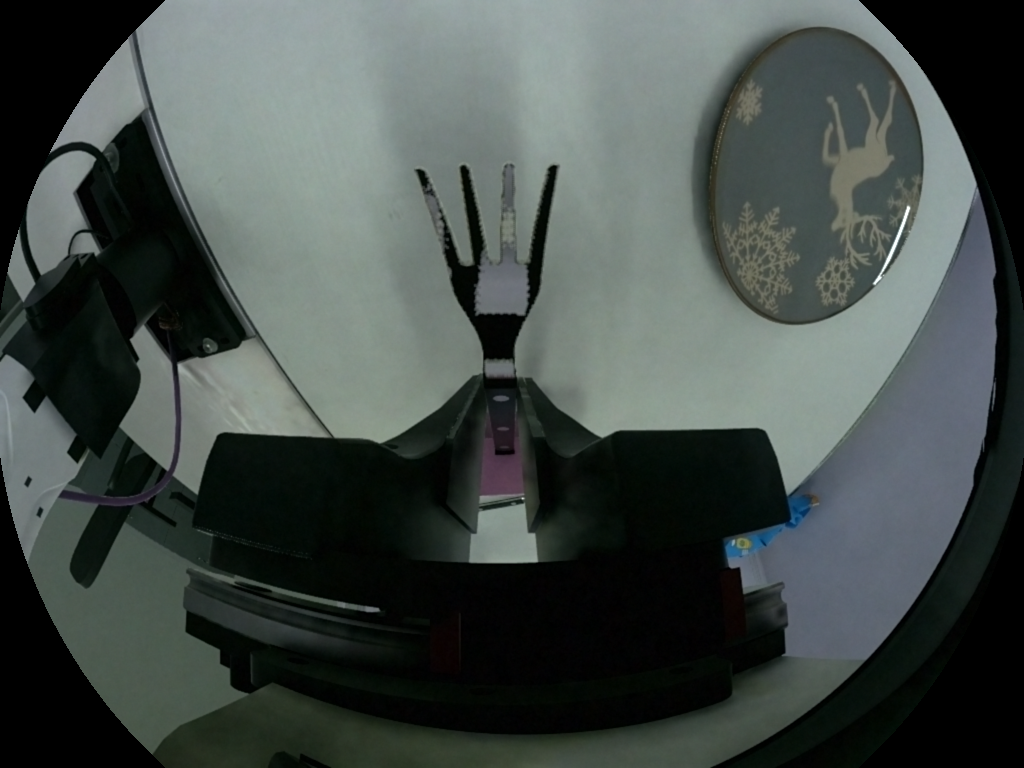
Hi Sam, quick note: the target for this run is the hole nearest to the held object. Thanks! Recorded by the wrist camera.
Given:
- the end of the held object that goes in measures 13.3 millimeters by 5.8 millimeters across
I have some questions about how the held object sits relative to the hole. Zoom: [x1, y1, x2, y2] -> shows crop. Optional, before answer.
[450, 400, 550, 500]
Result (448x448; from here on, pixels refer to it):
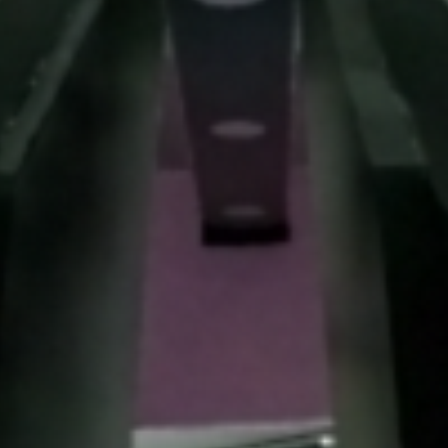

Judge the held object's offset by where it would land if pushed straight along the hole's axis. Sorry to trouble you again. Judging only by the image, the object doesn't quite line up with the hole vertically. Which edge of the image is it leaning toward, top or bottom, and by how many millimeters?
Top, 1.7 mm

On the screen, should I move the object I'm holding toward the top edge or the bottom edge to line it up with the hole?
bottom

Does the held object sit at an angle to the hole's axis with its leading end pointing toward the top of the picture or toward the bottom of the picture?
down

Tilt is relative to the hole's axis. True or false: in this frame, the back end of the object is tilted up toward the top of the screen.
True

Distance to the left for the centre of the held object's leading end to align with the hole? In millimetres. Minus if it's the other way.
+0.3

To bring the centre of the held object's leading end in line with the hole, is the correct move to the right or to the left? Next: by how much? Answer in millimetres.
left, 0.3 mm

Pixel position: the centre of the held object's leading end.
(244, 210)

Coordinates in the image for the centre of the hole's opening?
(242, 222)

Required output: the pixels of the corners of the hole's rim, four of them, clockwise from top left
(194, 201), (289, 197), (292, 243), (195, 247)

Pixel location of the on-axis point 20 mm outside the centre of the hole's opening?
(239, 202)

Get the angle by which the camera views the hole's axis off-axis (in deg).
8°

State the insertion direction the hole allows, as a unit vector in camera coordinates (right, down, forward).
[0.00, 0.32, 0.95]

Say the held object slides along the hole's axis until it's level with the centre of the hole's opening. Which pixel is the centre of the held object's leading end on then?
(244, 211)

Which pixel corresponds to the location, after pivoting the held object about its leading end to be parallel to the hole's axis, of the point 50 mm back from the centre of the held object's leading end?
(236, 150)
